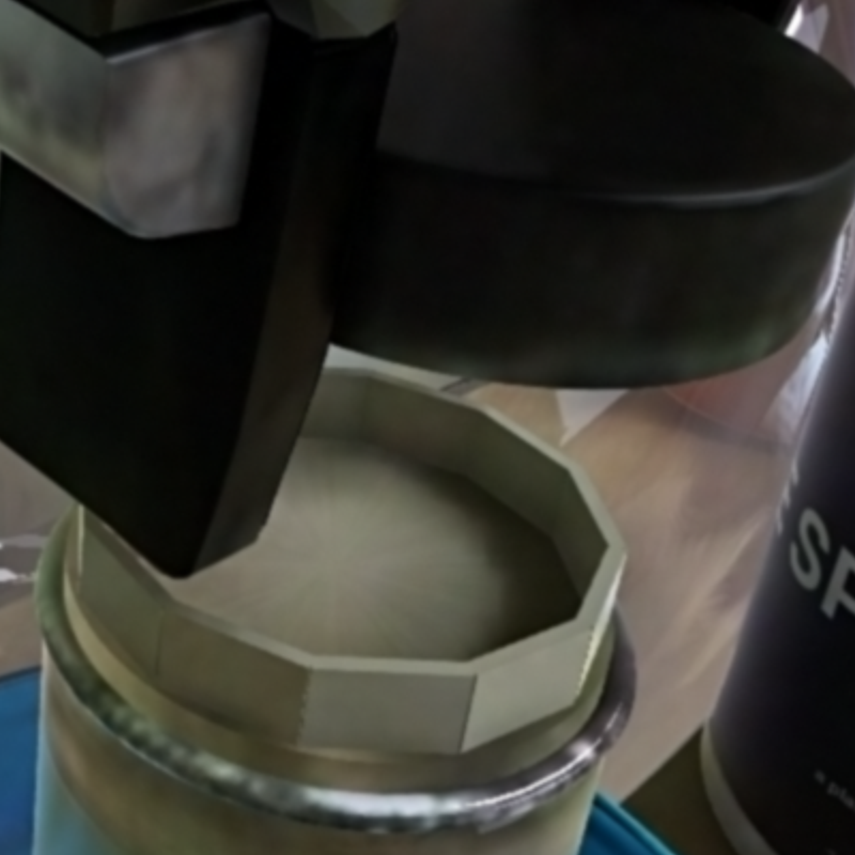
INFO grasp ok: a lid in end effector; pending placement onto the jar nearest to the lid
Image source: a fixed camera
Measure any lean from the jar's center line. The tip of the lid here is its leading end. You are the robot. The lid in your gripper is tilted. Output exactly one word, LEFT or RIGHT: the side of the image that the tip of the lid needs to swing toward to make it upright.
RIGHT

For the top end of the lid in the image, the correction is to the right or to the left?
left

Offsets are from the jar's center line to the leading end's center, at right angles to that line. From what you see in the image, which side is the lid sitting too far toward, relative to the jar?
The right

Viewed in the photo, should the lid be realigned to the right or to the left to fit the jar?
Left

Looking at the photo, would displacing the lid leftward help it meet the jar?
Yes

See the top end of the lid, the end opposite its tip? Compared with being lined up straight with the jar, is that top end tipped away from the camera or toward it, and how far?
Toward the camera, 3 degrees.

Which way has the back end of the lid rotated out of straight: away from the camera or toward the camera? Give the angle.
Toward the camera, 3°

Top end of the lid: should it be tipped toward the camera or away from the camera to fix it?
away

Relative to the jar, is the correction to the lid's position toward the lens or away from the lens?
Away from the lens

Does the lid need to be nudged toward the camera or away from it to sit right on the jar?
Away from it

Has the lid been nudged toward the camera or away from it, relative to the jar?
Toward it
